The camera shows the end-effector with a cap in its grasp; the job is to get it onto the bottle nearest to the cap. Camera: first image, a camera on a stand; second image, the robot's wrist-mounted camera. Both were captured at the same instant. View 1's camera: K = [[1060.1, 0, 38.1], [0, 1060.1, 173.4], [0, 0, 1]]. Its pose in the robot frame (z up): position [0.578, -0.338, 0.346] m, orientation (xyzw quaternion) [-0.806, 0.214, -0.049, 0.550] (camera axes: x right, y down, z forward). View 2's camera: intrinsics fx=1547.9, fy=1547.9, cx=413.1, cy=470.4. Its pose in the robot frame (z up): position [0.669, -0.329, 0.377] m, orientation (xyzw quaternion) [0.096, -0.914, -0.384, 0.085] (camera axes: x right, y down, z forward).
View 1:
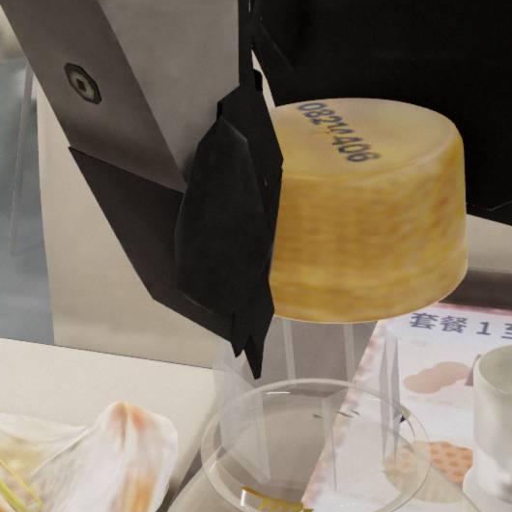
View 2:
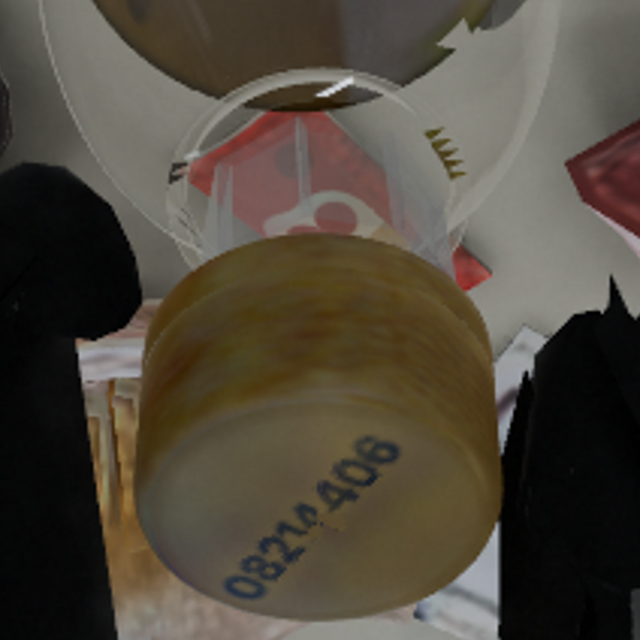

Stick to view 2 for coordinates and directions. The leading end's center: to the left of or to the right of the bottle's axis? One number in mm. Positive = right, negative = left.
-1.2
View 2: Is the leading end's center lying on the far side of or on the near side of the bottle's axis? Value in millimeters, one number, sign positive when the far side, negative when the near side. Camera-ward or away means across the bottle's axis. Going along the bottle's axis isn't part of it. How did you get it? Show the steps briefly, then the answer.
View 2: leading end at (318, 364), bottle at (329, 306)
View 1: leading end at (338, 265), bottle at (304, 349)
Let g be the gap along the axis, d the offset away from view 2's camera, and s the offset to the right in view 2
s ≈ -1.2 mm
In view 2 it looks 4.8 mm out along the axis: 0.64 g + 0.77 d + 0.01 s = 4.8
In view 1 it looks 4.7 mm across the axis (right is positive): -0.75 d - 0.66 s = 4.7
Solving: g = 13.8 mm, d = -5.2 mm
Final answer: -5.2
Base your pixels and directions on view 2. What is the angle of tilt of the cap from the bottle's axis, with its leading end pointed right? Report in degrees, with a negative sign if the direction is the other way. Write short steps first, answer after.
Leading end at (318, 364)
10 mm back along its center line: (319, 451)
If it were straight, that would be at (323, 448)
The difference has a component of 4.7 px left
At about 12.58 px/mm, that's 4.7 / 12.58 = 0.4 mm
Its tail end leans asin(0.4 / 10) = 2° that way, so its leading end points right
Final answer: +2
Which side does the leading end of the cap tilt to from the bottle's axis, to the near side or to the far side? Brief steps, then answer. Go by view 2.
Leading end at (318, 364)
10 mm back along its center line: (319, 451)
If it were straight, that would be at (323, 448)
The difference has a component of 3.0 px to the far side
At about 8.84 px/mm, that's 3.0 / 8.84 = 0.3 mm
Its tail end leans asin(0.3 / 10) = 2° that way, so its leading end points to the near side
Final answer: near side
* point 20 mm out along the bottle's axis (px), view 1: (295, 212)
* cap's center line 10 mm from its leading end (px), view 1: (334, 189)
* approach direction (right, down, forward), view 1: [0.16, 0.91, 0.39]
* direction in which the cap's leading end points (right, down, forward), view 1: [0.15, 0.93, 0.35]
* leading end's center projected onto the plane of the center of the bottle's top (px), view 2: (312, 262)
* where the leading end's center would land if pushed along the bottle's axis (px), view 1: (343, 359)
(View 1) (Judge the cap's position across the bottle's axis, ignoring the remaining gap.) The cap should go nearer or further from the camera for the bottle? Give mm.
Further, 2.4 mm.
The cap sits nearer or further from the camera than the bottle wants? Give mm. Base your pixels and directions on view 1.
Nearer, 2.4 mm.
